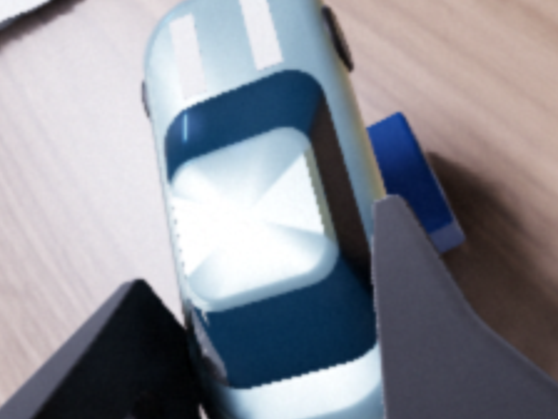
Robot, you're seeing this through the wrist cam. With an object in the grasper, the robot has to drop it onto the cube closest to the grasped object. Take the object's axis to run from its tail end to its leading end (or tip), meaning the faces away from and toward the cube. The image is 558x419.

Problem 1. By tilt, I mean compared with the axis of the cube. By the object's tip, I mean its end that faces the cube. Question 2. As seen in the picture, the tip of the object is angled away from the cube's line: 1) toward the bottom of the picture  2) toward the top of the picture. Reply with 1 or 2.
1
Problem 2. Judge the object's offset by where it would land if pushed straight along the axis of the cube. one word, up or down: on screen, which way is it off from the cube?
down
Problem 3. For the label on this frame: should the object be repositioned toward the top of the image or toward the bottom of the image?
Top
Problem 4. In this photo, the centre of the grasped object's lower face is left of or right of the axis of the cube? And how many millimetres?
5.2 mm left
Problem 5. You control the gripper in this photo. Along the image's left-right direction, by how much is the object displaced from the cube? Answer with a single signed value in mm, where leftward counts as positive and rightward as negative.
+5.2 mm
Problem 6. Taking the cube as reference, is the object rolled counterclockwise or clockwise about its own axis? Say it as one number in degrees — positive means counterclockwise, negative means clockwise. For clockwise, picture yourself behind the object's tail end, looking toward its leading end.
-7
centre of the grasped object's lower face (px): (287, 207)
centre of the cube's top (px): (367, 191)
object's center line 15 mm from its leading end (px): (251, 178)
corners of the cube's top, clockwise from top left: (286, 164), (400, 106), (456, 220), (332, 279)
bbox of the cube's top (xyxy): [286, 106, 456, 279]
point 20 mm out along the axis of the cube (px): (341, 165)
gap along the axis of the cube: 33.6 mm
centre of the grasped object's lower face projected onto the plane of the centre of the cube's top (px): (344, 243)
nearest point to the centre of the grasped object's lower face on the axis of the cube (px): (318, 142)
